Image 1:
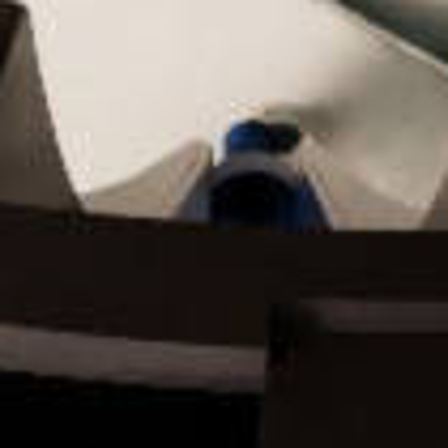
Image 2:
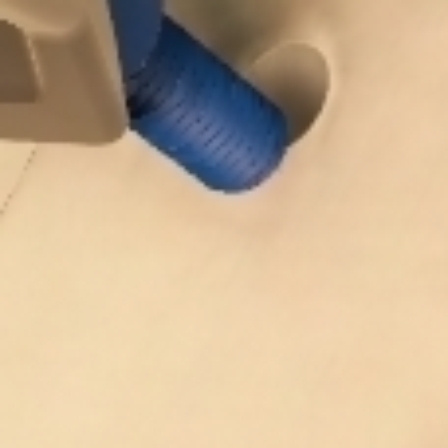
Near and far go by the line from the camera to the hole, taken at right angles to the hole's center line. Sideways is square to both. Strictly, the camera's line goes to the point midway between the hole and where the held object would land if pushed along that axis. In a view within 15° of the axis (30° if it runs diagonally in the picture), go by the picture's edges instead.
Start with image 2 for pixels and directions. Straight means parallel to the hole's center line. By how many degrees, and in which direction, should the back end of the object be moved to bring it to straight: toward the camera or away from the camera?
4°, away from the camera
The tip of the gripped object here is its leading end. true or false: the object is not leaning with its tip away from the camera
false
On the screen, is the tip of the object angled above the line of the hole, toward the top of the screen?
No
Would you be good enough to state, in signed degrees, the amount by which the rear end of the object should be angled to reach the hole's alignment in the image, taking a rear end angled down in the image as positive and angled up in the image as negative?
+2°
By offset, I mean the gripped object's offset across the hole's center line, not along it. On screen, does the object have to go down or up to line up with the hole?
Up
